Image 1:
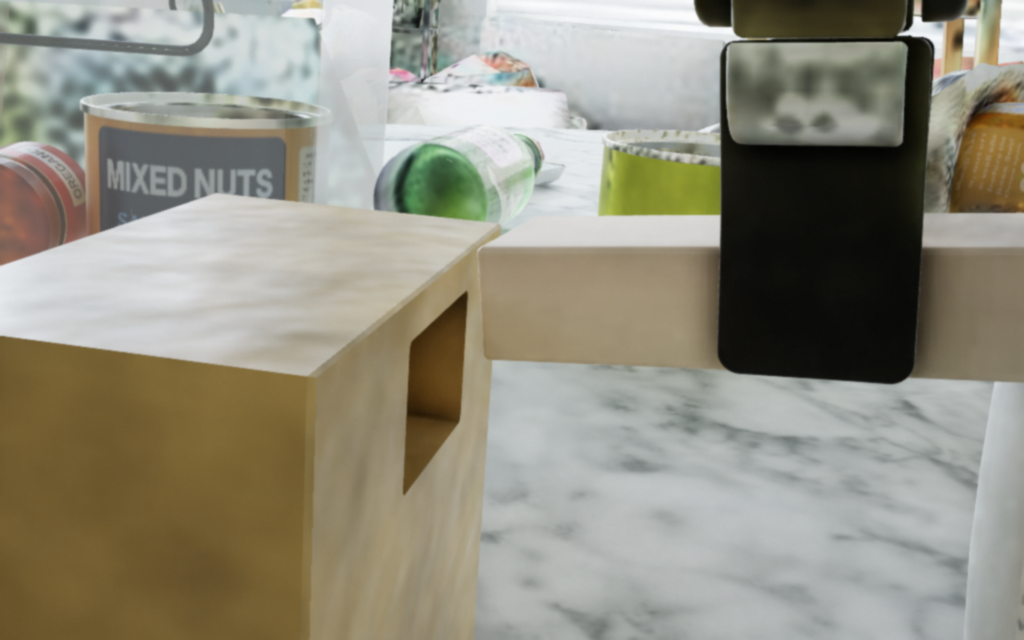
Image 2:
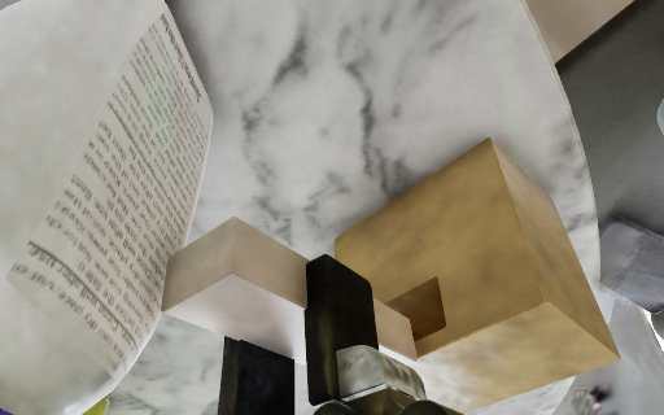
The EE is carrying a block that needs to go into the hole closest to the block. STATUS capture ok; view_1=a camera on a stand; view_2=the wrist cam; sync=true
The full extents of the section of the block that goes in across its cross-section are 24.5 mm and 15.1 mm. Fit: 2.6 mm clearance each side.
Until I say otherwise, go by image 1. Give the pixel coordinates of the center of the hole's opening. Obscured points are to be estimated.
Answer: [437, 385]
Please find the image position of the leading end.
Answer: [509, 283]
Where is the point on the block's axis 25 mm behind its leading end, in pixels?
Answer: [693, 286]
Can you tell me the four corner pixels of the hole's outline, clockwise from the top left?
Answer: [409, 342], [468, 288], [460, 421], [402, 498]
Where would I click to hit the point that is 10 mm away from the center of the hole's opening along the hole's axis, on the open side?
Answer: [510, 395]
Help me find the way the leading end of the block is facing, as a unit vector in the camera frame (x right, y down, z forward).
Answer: [-0.95, -0.03, 0.32]
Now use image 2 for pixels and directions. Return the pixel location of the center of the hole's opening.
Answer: [407, 317]
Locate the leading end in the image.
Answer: [382, 351]
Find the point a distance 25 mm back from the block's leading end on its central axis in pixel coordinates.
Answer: [335, 329]
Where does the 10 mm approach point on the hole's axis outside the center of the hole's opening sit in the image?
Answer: [388, 306]
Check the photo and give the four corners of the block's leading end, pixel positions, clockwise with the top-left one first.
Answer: [350, 343], [410, 318], [419, 361], [355, 385]
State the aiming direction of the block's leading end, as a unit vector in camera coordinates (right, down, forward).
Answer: [0.62, 0.45, 0.64]
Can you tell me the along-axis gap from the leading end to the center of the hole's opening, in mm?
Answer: 8
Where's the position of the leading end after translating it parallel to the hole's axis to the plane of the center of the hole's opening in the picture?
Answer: [397, 359]
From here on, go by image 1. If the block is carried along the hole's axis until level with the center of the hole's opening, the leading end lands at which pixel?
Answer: [454, 277]
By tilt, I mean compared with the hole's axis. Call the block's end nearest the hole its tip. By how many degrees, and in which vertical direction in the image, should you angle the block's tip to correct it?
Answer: 5° up
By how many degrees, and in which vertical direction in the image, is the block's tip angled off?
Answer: 5° down
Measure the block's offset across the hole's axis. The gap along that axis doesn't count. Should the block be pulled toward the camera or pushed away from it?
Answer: pulled
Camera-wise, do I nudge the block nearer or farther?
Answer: nearer
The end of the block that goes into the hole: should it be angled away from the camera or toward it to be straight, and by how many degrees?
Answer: Toward the camera, 8°
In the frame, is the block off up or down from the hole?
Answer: up
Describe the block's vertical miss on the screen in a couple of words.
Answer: Too far up
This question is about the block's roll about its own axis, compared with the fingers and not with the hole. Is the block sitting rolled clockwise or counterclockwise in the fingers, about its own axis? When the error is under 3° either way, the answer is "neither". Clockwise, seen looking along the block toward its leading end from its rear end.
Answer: neither
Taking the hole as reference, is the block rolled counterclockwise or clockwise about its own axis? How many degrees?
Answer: 0°
